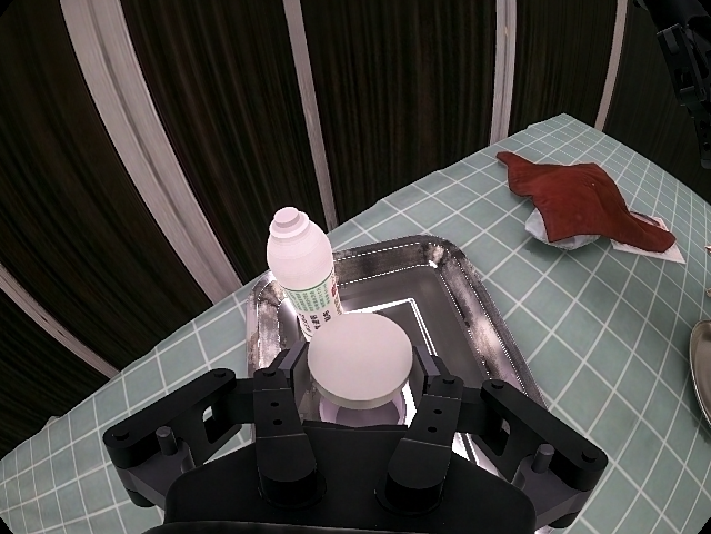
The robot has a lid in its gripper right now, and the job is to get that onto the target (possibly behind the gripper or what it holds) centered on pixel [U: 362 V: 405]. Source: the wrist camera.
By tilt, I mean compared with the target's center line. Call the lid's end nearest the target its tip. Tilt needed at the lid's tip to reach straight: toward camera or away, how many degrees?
Away, 6°
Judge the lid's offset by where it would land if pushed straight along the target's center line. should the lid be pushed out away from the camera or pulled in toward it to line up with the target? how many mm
pulled in toward the camera, 20 mm
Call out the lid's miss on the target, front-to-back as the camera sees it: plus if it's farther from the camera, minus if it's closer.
+20 mm
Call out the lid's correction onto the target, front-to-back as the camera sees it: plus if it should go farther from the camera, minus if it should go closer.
-20 mm
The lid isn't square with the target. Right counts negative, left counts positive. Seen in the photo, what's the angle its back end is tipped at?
-8°
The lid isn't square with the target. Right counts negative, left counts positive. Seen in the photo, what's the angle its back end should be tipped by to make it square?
8°
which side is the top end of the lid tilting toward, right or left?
right
